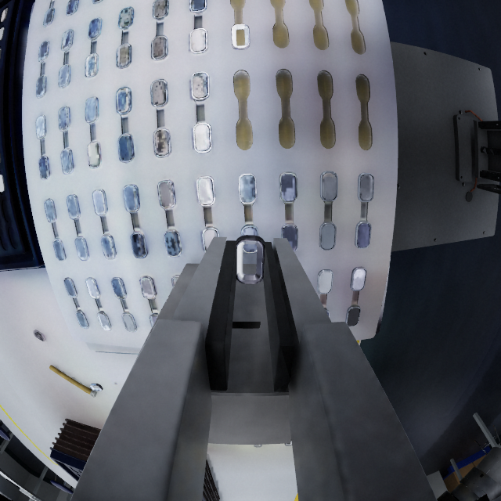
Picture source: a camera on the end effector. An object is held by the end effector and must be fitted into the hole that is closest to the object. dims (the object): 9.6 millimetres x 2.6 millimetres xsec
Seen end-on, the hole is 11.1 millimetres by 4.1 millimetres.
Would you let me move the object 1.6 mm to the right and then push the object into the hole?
Not yet. That move goes the wrong way. Swing the object's rear end 2 deg further from the camera, pivoting on its leading end. Shift the object 1.6 mm to the left. Then guide it straight in.
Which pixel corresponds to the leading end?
(249,283)
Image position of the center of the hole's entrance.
(244,324)
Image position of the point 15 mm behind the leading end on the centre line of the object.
(250,239)
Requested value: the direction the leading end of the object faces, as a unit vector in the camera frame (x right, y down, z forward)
[-0.02, 0.92, 0.38]
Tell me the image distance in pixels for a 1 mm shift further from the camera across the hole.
1.7
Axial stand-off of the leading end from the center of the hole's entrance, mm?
16.4 mm
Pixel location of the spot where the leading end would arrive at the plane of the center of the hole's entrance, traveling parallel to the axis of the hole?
(249,325)
